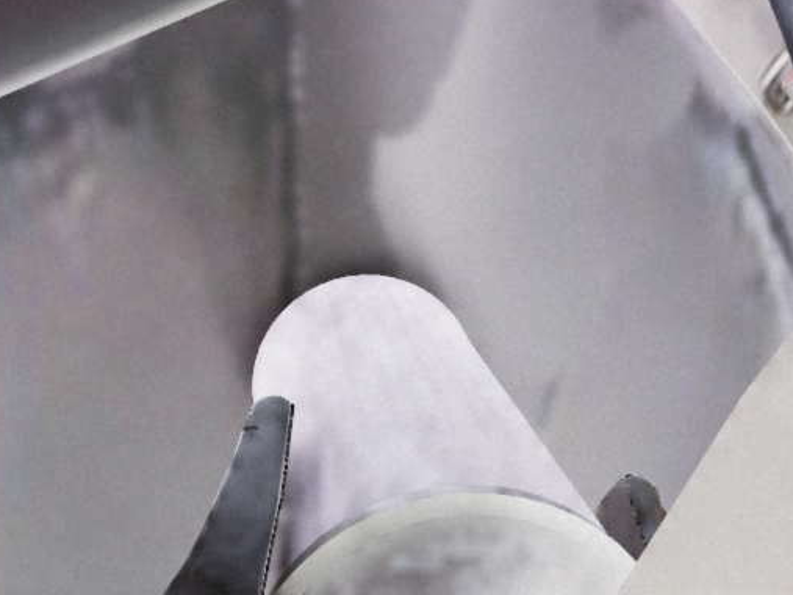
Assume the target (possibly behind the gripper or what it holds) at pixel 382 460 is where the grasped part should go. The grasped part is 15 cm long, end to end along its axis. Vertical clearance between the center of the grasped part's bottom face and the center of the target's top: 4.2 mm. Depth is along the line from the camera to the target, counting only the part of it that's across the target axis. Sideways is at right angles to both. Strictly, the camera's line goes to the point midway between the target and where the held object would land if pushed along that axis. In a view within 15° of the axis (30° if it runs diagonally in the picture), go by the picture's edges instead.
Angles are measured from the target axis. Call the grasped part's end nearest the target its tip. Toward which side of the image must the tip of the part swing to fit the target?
Left
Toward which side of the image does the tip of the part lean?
Right
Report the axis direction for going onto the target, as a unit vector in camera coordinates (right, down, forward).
[-0.15, -0.12, 0.98]
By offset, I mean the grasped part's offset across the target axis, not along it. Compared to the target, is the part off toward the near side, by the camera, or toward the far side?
Toward the near side, 20.9 mm.
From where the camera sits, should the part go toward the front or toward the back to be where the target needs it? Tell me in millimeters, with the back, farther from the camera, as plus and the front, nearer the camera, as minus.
+20.9 mm
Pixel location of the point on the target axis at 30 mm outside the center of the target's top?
[407, 511]
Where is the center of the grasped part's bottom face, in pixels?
[364, 382]
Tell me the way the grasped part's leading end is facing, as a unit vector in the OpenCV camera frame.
[-0.09, -0.16, 0.98]
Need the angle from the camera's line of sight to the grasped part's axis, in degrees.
19°
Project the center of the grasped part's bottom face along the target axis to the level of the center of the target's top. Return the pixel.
[361, 377]
